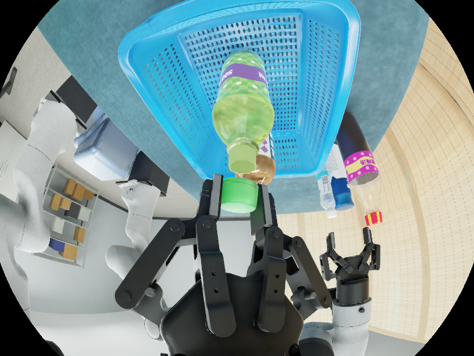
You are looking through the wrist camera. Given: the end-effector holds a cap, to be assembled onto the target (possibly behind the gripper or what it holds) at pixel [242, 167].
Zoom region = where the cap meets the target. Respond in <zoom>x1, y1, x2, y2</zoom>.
<zoom>200, 120, 300, 220</zoom>
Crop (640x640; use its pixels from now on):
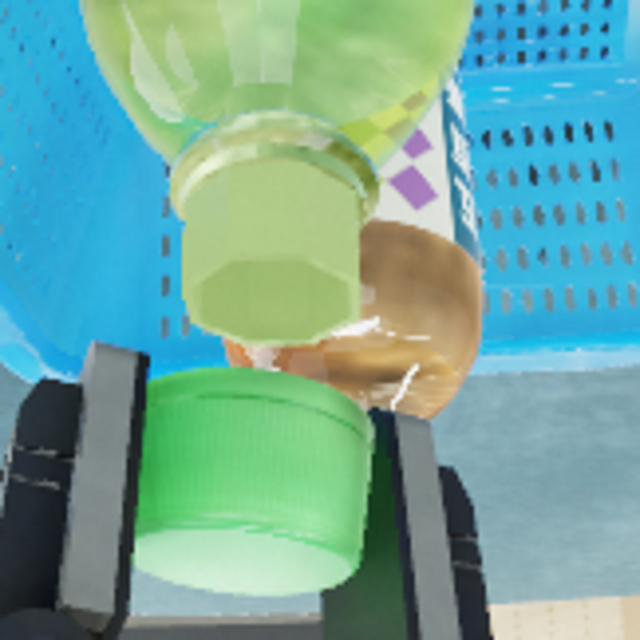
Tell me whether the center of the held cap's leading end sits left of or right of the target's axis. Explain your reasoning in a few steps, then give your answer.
Leading end at (249, 422), target at (272, 303)
Gap along the axis ≈ 18.6 mm
Pushed straight on, it lands at (253, 294)
Its miss has a component of 19.2 px left
Scale that way ≈ 7.54 px/mm
Offset = 19.2 / 7.54 = 2.5 mm
So: Left
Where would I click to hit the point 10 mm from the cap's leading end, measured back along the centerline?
(241, 497)
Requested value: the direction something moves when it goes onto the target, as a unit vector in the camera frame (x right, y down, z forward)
[0.04, -0.88, 0.46]
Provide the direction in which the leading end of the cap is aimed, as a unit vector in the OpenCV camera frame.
[0.10, -0.89, 0.45]
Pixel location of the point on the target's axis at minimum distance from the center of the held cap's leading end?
(269, 430)
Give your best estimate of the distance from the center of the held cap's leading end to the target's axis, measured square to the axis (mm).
3.4
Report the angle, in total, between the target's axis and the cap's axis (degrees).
4
